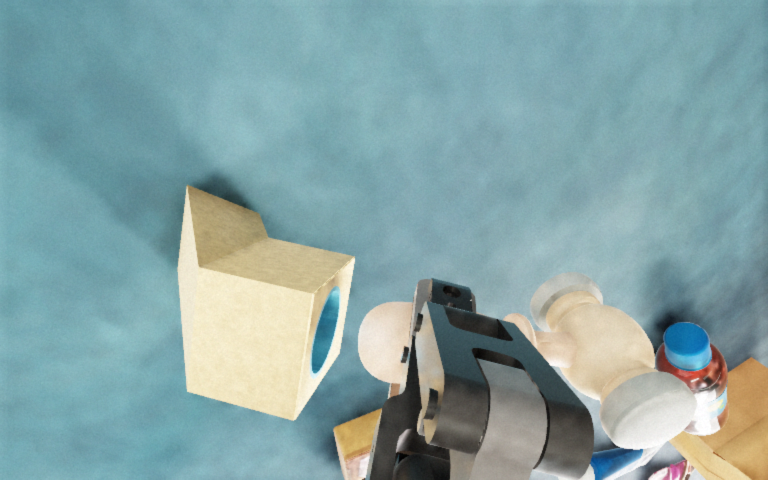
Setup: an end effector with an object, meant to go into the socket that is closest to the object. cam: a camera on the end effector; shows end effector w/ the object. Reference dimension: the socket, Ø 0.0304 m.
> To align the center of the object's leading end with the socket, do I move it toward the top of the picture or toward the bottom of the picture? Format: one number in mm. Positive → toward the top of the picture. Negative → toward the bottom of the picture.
0.1

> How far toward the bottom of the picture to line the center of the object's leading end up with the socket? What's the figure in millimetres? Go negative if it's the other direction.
-0.1

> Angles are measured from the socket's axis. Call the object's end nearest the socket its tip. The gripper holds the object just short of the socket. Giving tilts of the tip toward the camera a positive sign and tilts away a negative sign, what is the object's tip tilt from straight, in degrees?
+21°

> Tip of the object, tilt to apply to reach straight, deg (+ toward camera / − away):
-21°

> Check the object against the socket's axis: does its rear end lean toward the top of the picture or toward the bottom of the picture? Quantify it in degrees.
Up, 11°

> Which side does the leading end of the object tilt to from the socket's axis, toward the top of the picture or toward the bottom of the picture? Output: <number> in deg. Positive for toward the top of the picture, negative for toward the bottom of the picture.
-11

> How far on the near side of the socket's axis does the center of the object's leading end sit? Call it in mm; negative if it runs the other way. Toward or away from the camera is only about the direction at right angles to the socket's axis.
-2.4

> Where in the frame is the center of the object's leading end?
(359, 340)

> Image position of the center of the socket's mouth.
(326, 331)

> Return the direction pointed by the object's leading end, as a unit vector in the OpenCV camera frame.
[-0.96, -0.10, -0.25]

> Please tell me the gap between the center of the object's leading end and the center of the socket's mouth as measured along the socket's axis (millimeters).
12.3 mm

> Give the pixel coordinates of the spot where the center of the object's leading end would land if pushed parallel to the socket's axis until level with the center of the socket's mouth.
(327, 332)

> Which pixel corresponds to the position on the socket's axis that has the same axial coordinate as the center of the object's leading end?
(358, 339)
